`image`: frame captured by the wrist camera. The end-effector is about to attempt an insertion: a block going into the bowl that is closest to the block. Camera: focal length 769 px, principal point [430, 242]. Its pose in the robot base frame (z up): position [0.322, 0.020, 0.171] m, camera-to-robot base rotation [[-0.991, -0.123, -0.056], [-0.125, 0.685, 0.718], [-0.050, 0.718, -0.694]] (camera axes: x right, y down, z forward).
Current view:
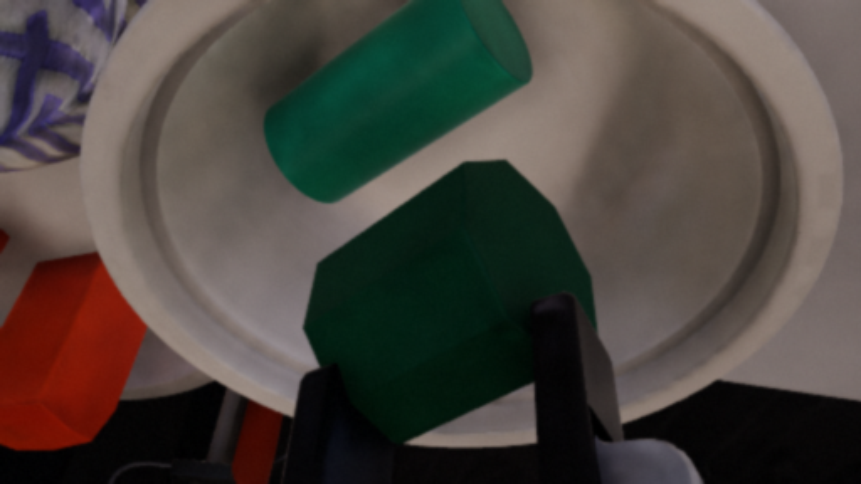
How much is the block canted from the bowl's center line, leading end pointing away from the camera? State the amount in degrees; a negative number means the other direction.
1

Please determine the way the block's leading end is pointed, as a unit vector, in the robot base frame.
[-0.01, 0.02, -1.00]

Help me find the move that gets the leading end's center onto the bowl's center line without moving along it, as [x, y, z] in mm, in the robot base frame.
[-1.1, 12.1, 0.0]

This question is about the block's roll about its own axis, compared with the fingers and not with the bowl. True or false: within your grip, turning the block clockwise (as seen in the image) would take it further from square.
False

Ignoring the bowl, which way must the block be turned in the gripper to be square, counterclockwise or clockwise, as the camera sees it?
It must be turned clockwise in the gripper.

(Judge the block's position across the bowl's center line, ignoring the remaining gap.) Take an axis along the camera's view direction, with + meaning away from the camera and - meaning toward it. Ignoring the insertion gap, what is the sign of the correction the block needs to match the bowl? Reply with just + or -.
+

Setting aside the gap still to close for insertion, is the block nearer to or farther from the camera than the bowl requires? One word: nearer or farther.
nearer

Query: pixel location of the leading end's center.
[455, 229]

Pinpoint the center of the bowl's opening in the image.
[452, 265]

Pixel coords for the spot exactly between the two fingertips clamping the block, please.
[450, 355]

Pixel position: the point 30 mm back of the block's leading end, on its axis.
[449, 347]

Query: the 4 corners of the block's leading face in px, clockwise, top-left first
[357, 247], [501, 153], [560, 209], [416, 291]

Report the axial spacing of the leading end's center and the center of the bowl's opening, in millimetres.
0.9 mm

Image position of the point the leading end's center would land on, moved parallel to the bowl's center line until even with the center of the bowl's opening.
[455, 225]

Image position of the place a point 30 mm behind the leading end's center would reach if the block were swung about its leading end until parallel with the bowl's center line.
[450, 349]
